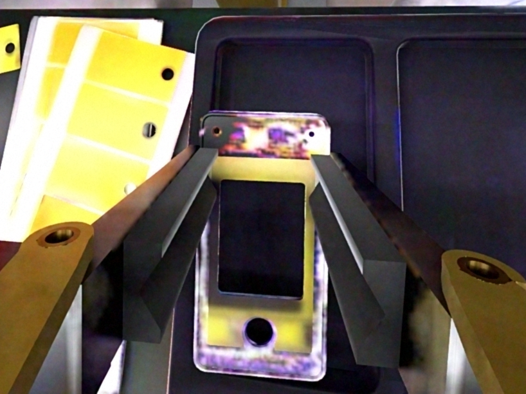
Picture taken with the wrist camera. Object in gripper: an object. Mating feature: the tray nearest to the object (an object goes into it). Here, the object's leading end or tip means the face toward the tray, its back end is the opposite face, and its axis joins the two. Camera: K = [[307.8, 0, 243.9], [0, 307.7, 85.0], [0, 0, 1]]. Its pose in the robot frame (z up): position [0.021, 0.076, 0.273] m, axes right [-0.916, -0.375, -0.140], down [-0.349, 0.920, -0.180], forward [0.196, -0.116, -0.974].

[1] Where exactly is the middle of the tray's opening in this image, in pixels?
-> (287, 194)

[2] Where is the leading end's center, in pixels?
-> (261, 236)

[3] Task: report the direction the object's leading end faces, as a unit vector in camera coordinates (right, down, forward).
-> [0.07, 0.02, 1.00]

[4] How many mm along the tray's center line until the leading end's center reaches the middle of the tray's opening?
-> Unclear from nearly end-on: about 0 to 16 mm. A look from the side would settle it.

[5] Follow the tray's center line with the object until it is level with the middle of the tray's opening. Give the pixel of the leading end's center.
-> (263, 229)

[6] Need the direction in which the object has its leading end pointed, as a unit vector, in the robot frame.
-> [0.12, -0.12, -0.98]

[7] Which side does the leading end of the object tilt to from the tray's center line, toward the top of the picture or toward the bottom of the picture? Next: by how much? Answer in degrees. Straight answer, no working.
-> 9° up

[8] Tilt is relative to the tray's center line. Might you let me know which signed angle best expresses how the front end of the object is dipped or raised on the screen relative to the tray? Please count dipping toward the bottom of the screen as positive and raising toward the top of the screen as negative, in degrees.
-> -9°

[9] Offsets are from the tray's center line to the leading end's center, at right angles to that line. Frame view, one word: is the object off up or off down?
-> down

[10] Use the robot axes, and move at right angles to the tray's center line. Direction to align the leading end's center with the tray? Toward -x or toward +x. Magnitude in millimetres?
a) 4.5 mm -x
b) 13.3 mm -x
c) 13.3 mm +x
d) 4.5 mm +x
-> a

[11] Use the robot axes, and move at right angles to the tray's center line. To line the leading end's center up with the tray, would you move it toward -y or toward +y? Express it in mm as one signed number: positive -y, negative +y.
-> 18.4

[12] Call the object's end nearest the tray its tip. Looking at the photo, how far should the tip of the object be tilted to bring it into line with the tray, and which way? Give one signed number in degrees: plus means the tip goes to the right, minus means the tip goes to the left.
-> 4°

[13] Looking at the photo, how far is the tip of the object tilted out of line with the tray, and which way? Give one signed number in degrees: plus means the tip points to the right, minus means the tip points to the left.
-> -4°

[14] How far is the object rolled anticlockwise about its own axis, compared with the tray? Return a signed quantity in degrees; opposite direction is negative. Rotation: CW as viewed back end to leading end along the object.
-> 1

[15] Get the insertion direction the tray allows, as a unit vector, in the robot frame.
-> [0.00, 0.00, -1.00]
